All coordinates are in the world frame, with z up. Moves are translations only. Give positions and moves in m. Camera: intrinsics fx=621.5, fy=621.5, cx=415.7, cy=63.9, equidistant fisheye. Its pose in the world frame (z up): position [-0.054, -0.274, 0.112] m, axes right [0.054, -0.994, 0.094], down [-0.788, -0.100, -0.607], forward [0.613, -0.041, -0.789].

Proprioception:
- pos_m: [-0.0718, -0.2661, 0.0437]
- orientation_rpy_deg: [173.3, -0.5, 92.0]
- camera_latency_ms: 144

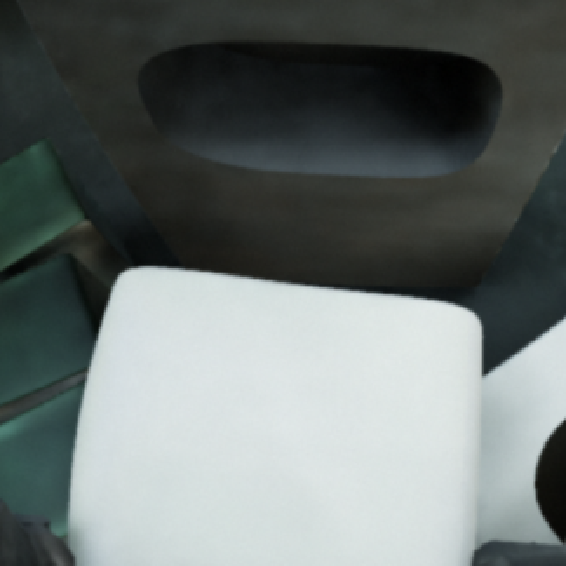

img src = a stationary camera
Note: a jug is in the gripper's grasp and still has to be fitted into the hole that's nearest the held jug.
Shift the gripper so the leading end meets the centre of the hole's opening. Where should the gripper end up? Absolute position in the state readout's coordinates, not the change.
[-0.0482, -0.2656, 0.0495]
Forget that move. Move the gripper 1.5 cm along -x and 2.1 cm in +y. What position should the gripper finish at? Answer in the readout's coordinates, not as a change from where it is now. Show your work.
Now at [-0.0718, -0.2661, 0.0437]
Move by [-0.0150, 0.0210, 0.0000]
x: -0.0718 - 0.0150 = -0.0868
y: -0.2661 + 0.0210 = -0.2451
z: 0.0437 + 0.0000 = 0.0437
Answer: [-0.0868, -0.2451, 0.0437]
